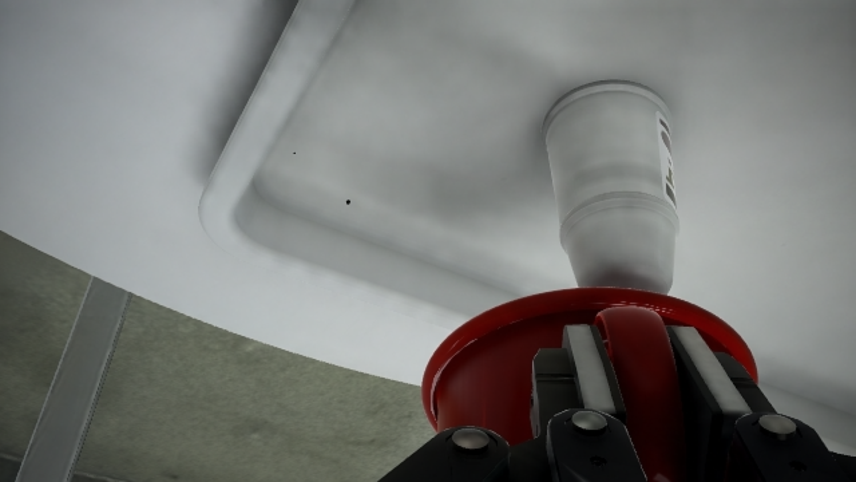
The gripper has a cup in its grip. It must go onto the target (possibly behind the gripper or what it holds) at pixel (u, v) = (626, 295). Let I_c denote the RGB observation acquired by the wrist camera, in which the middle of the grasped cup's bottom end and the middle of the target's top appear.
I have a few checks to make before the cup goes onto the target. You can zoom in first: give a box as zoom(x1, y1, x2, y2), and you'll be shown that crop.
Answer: zoom(330, 22, 790, 482)
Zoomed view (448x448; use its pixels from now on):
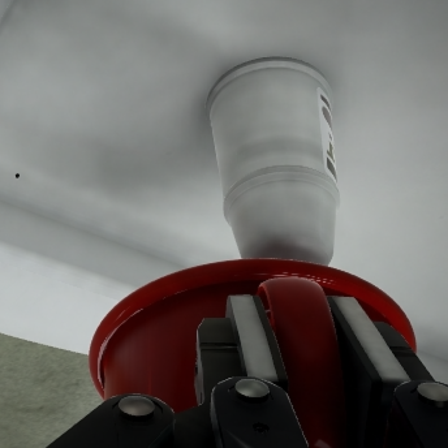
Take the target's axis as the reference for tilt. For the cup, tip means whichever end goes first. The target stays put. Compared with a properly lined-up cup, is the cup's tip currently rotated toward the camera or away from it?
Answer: The tip is rotated 7° away from the camera.
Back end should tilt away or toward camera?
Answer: away
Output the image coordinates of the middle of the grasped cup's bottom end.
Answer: [246, 356]
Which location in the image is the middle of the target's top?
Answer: [288, 266]
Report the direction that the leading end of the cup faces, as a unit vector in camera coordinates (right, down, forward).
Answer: [0.04, -0.71, 0.70]
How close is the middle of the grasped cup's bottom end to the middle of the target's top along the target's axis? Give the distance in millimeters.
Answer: 30 mm
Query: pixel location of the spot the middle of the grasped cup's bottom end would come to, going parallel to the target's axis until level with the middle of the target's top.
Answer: [240, 269]
